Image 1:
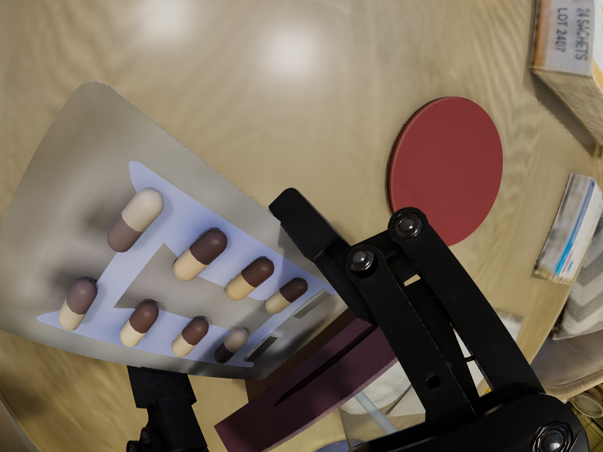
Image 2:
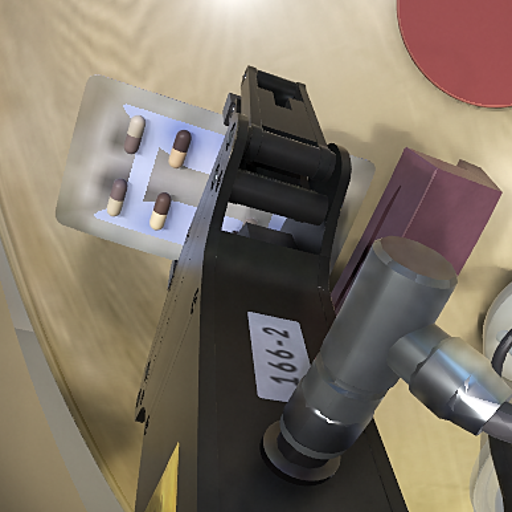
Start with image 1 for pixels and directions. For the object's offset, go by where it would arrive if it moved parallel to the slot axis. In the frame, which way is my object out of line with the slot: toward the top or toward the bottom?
top

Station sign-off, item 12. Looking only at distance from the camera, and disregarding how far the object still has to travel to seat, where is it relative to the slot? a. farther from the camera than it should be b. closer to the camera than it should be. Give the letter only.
a

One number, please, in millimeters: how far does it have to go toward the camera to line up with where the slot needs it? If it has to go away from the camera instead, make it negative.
+5.5 mm

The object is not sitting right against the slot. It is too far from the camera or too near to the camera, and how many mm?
Too far from the camera, by 5.5 mm.

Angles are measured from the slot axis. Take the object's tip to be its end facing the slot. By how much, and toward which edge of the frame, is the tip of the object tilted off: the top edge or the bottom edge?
3° toward the bottom edge

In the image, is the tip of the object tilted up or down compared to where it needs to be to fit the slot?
down

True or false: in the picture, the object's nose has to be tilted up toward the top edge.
True

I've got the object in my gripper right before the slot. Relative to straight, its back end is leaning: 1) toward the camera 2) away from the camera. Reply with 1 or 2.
2
